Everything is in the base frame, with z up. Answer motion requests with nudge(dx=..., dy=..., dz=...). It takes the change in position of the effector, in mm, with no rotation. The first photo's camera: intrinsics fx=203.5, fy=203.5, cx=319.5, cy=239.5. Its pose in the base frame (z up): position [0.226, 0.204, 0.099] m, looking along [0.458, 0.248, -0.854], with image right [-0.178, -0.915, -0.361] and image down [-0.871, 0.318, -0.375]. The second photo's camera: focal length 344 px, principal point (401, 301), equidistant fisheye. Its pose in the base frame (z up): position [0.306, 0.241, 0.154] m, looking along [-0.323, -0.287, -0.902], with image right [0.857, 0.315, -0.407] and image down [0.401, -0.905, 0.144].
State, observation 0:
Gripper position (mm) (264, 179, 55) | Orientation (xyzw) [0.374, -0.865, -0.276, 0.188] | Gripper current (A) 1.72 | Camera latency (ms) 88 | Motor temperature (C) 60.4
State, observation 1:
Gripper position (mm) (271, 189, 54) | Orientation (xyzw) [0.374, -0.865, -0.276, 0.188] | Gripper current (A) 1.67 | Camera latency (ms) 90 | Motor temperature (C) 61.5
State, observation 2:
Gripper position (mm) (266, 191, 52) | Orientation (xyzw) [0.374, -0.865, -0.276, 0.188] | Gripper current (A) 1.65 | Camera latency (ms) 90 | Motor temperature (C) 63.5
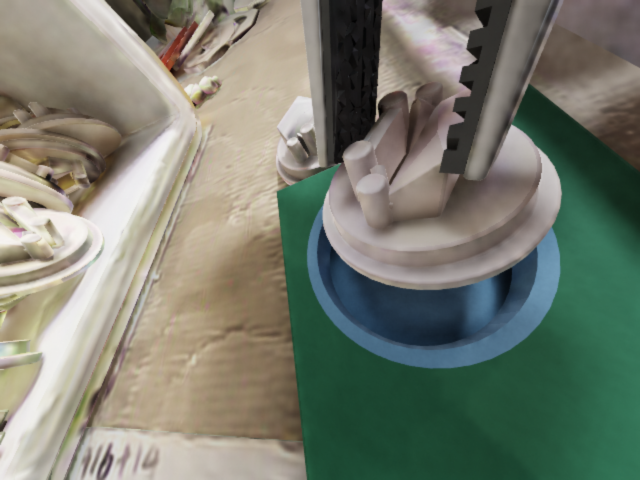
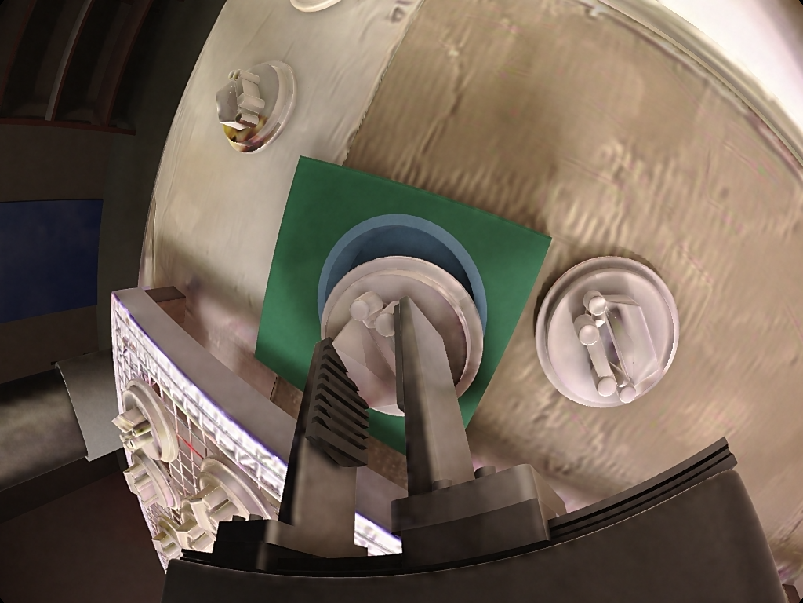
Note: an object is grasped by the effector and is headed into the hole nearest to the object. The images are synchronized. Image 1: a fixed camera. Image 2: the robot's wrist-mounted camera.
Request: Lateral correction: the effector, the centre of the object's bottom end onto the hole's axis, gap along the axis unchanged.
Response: nudge(dx=-11, dy=7, dz=0)
